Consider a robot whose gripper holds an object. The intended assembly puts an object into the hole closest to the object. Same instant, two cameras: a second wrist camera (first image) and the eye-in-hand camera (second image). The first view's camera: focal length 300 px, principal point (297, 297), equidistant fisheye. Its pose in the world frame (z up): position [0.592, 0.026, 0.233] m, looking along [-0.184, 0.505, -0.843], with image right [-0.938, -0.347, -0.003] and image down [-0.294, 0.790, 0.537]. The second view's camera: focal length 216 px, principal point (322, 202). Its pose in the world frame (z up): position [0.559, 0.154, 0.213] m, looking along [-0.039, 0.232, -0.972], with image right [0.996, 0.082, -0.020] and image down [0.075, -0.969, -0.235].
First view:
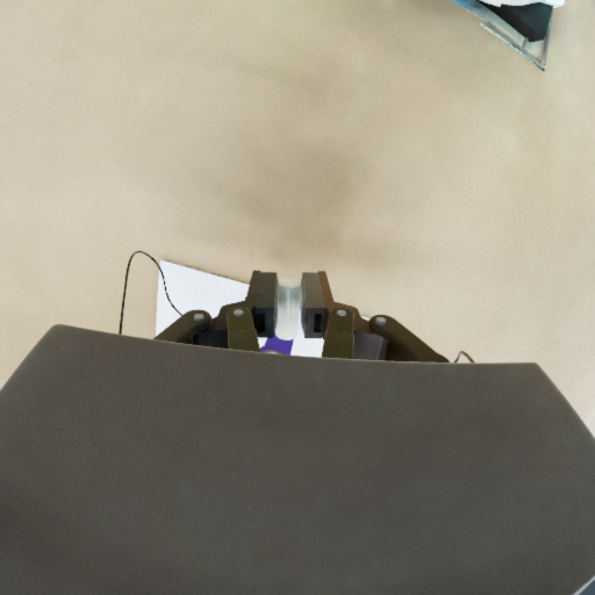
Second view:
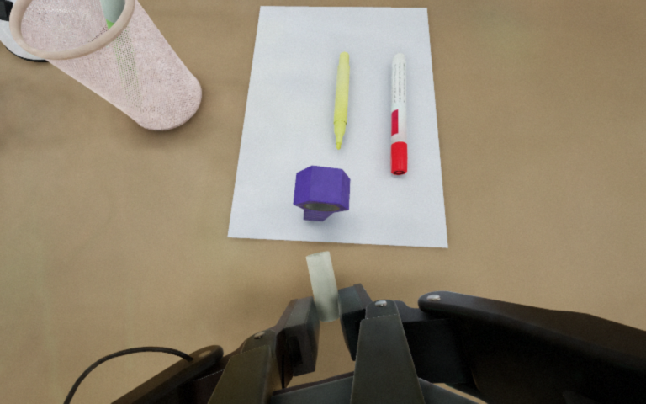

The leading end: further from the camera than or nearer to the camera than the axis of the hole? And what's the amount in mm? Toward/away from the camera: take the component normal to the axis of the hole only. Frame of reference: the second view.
Nearer, 2.1 mm
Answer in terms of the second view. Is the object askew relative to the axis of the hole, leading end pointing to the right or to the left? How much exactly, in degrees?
Left, 17°
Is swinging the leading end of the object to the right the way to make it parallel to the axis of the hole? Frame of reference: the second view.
Yes
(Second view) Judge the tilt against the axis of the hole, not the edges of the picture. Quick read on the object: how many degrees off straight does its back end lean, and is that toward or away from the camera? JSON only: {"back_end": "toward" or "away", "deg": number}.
{"back_end": "away", "deg": 6}
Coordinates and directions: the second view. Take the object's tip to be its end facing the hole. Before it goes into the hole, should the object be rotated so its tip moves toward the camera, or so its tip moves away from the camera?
It should be rotated so its tip moves away from the camera.
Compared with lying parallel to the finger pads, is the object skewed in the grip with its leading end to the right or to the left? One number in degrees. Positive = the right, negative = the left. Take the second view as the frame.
+1
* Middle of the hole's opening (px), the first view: (273, 361)
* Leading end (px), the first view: (286, 334)
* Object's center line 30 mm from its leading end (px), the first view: (288, 295)
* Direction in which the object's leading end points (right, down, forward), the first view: [-0.06, 0.90, 0.43]
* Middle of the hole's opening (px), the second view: (321, 207)
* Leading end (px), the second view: (317, 254)
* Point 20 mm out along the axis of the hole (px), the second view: (319, 237)
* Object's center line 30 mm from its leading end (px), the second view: (327, 302)
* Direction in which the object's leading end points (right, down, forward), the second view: [-0.21, -0.97, 0.12]
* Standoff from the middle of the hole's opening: 30.8 mm
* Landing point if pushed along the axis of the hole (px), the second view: (321, 206)
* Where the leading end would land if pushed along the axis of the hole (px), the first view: (273, 363)
